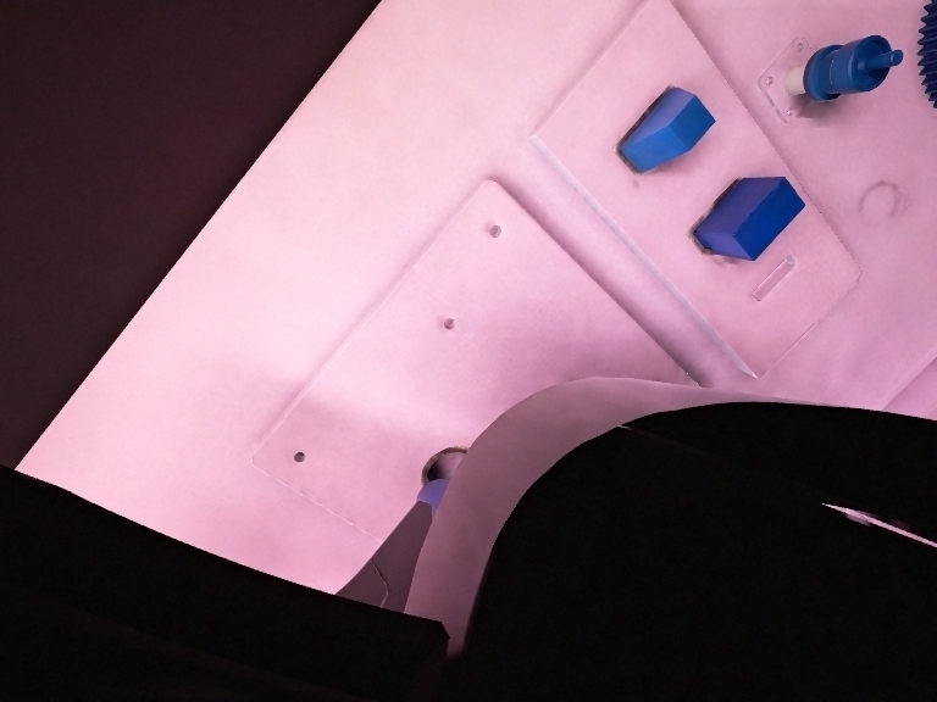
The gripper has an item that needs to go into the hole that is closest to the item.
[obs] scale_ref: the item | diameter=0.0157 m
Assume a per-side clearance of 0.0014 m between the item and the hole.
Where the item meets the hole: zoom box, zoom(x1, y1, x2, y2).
zoom(360, 410, 500, 550)
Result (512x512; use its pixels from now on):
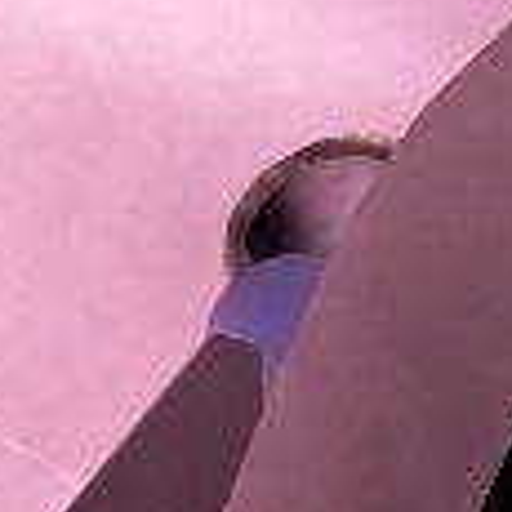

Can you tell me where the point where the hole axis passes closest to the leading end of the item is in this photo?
[362, 301]

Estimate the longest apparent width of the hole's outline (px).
206 px

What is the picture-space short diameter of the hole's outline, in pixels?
175 px

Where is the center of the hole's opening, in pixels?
[346, 247]

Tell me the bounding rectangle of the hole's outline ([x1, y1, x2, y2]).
[243, 156, 444, 336]

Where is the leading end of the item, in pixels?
[295, 342]

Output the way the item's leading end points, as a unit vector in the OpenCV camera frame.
[-0.13, -0.02, 0.99]

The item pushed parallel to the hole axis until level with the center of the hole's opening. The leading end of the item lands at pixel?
[281, 287]

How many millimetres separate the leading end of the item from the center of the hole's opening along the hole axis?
8.6 mm

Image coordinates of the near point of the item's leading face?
[271, 256]

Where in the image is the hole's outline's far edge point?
[368, 332]

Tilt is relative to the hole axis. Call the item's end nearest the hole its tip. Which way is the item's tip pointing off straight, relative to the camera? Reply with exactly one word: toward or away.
away

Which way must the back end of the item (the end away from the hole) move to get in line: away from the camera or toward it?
Away from the camera

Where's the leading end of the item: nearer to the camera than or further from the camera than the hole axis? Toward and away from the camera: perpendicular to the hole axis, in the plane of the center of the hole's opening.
further

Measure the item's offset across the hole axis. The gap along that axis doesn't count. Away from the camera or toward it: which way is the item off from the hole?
away

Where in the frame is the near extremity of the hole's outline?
[323, 160]
